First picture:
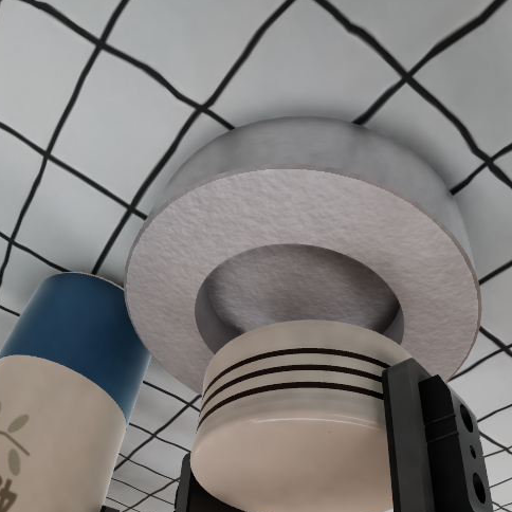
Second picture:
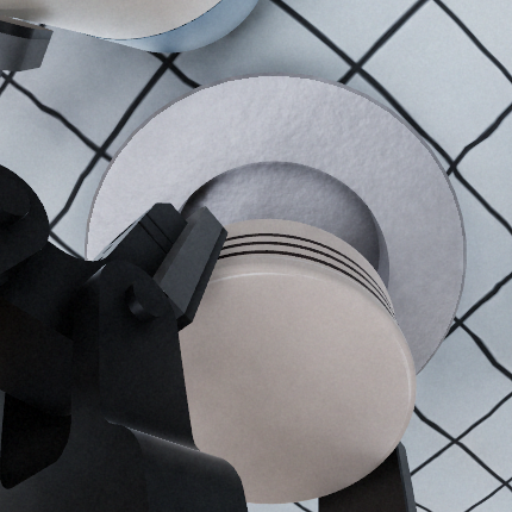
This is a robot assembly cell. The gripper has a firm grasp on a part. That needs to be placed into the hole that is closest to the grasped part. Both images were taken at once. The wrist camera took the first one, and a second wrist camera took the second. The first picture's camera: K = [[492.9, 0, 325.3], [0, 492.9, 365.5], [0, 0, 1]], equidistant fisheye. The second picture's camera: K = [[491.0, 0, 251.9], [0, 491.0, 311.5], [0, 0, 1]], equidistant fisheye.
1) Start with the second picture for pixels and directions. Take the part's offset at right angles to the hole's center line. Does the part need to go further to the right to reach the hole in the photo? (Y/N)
Y
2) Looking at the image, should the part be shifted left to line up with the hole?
No
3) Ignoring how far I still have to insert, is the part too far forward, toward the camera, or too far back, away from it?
It's too far back.
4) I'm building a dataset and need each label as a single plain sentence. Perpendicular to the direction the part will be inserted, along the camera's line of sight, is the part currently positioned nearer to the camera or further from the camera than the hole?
It is positioned further from the camera.
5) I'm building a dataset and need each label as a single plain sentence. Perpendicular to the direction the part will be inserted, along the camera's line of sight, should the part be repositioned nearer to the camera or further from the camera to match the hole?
It should be repositioned nearer to the camera.
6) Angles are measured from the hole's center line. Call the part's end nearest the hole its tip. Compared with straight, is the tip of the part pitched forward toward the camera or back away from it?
The tip is pitched forward toward the camera.
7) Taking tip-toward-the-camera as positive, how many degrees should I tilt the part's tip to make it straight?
-4 degrees
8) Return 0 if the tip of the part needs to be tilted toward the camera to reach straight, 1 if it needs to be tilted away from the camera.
1
